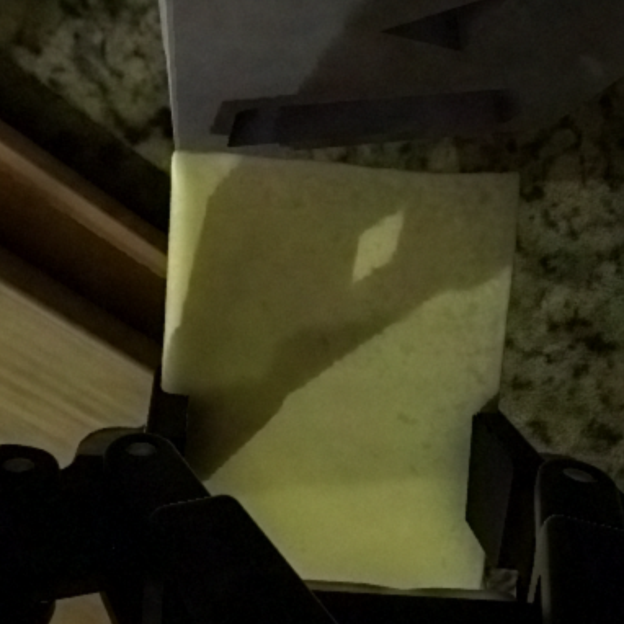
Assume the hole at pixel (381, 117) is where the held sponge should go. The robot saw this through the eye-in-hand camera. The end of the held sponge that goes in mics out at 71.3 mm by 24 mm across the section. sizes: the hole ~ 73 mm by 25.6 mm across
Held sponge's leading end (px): (338,163)
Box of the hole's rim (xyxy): [227, 83, 556, 147]
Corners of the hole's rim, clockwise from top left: (234,110), (556,83), (506,123), (227,147)
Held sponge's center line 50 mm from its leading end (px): (321,395)
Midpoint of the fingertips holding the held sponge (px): (310,405)
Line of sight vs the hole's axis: 72°
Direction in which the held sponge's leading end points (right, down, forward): [0.06, -1.00, -0.05]
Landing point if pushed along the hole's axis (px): (329,99)
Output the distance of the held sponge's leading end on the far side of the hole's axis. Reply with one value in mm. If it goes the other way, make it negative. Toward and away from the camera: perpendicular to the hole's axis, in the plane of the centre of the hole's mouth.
-18
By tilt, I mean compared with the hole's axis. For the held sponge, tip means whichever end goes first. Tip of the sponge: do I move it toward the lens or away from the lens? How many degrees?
Away from the lens, 10°
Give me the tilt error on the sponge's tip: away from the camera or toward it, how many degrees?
Toward the camera, 10°
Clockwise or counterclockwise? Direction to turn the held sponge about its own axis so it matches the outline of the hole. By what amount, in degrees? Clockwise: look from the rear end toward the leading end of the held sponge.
Clockwise, 2°
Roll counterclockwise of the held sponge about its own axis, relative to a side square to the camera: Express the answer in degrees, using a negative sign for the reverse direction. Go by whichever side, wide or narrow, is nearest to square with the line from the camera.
-10
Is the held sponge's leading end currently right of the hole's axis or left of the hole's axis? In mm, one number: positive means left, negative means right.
11
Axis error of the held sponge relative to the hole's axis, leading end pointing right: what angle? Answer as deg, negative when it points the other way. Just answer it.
12
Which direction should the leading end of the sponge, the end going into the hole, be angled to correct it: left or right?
left
